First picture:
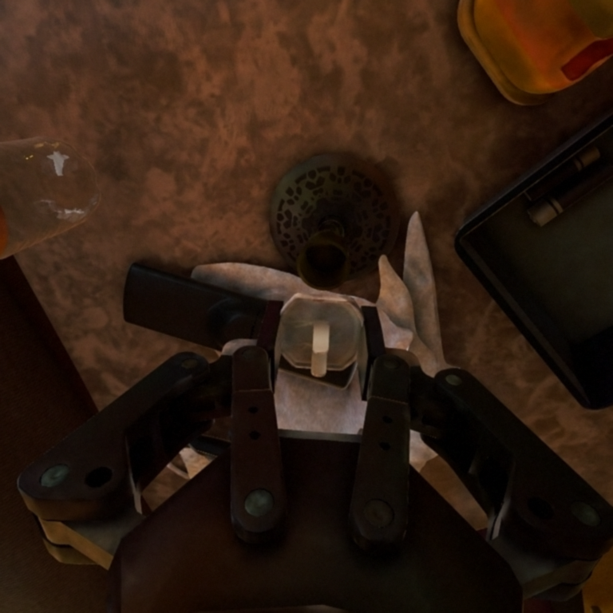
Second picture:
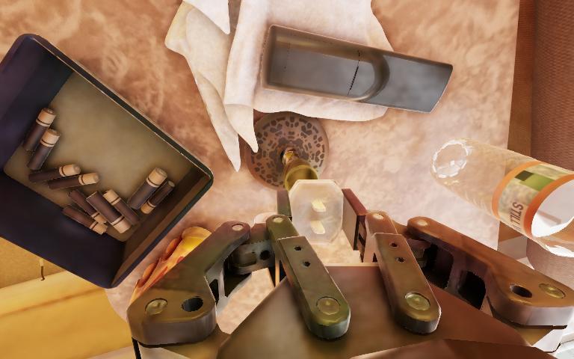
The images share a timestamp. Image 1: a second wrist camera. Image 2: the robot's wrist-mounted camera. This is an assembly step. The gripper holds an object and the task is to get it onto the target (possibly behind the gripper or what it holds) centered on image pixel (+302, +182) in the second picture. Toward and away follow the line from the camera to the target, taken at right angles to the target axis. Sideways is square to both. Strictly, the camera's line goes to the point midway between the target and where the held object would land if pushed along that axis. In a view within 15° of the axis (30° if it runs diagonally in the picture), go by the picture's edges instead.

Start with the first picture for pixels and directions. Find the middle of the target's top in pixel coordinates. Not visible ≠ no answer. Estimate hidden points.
[323, 265]

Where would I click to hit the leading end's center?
[320, 331]

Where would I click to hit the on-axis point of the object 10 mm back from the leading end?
[320, 348]

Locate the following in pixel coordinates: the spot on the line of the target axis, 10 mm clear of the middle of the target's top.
[321, 272]

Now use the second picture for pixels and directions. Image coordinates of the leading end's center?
[314, 211]

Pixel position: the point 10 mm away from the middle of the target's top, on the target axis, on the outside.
[304, 187]

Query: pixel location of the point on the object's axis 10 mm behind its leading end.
[317, 216]

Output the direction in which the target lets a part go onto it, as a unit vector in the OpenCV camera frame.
[-0.14, -0.37, 0.92]

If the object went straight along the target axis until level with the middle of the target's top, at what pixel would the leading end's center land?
[297, 175]

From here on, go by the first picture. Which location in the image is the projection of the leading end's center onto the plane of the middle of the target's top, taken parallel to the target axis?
[330, 276]

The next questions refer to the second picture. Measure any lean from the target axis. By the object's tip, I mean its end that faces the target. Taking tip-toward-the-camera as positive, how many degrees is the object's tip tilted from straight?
-13 degrees

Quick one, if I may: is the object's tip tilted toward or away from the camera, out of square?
Away

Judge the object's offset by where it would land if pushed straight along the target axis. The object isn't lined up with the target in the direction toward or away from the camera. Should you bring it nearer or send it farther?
Farther

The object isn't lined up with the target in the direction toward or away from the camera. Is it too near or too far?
Too near

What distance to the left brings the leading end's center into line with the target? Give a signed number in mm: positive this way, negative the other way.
-1.3

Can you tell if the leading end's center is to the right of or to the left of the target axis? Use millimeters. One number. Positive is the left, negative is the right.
+1.3

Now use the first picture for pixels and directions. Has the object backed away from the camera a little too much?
Yes

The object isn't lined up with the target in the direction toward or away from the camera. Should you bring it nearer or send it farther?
Nearer
